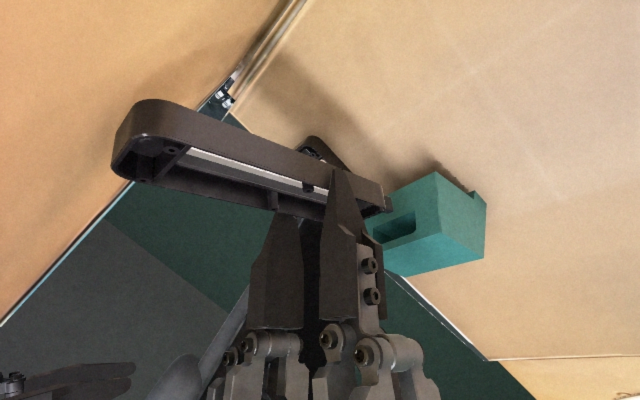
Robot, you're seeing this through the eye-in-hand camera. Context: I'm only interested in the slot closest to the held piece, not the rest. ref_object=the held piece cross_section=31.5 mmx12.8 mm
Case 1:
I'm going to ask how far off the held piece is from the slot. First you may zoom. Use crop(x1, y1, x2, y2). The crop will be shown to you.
crop(150, 0, 520, 370)
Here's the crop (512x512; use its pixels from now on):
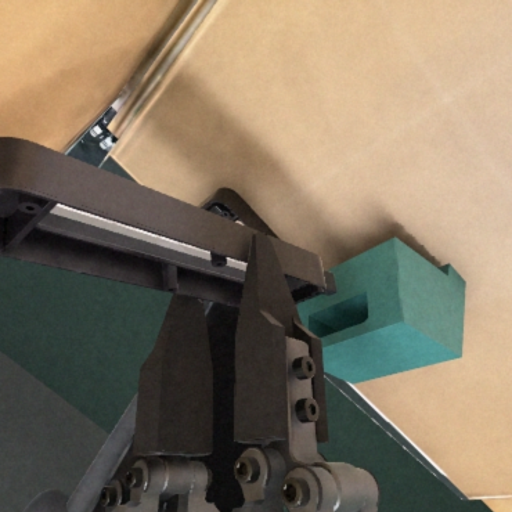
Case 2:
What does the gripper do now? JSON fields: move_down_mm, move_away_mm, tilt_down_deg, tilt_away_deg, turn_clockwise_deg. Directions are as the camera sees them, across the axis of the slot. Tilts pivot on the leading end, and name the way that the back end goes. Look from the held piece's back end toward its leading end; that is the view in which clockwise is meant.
{"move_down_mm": 3.8, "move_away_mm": 3.3, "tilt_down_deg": -8, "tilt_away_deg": 15, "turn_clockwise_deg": 1}
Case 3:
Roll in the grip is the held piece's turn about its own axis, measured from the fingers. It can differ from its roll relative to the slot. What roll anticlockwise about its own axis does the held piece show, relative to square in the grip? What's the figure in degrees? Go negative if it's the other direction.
1.0
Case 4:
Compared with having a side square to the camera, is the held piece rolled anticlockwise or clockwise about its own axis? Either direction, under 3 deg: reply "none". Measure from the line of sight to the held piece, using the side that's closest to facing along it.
anticlockwise
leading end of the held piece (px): (310,292)
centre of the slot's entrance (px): (336,317)
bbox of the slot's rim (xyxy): [307, 291, 368, 342]
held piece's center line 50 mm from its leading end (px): (217,265)
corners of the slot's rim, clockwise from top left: (308,315), (366,291), (368,320), (307,342)
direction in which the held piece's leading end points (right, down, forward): [0.71, 0.20, 0.68]
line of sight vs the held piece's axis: 37.6 deg
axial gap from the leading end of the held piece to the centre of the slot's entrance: 20.9 mm
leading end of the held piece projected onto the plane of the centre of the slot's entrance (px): (345,312)
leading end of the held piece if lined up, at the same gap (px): (301,298)
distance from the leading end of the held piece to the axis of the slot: 5.0 mm
